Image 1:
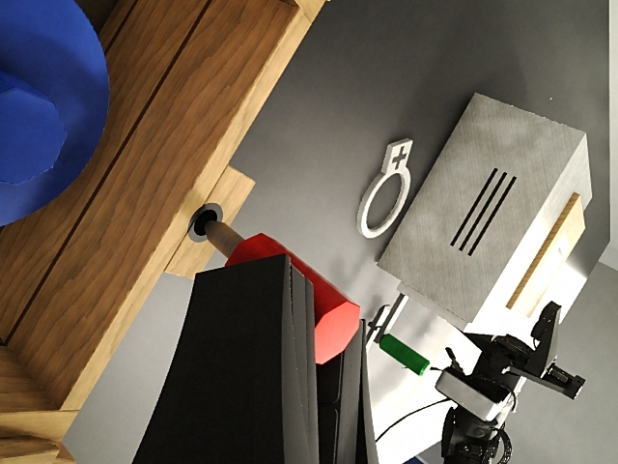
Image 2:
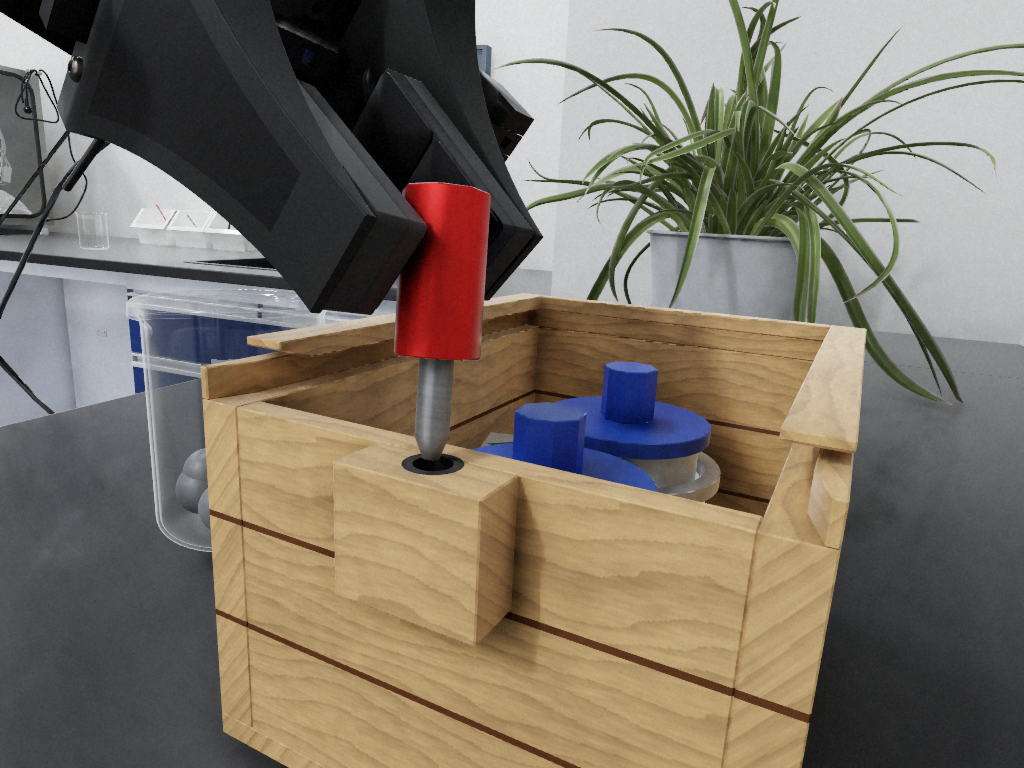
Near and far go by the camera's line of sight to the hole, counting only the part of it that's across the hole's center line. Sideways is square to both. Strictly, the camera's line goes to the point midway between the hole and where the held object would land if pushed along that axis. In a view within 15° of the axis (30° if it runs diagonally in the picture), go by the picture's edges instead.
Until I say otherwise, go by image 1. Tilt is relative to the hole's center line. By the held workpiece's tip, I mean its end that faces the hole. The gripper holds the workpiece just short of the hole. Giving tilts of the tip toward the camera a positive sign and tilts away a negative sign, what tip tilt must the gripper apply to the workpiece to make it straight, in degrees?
+8°

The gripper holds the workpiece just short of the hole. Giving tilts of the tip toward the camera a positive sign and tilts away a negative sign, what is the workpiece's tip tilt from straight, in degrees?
-8°

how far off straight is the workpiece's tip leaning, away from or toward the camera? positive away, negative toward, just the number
+8°

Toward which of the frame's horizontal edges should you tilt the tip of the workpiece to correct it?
Toward the bottom edge

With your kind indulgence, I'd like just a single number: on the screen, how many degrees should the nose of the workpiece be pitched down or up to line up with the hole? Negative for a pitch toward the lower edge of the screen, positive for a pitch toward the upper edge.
-4°
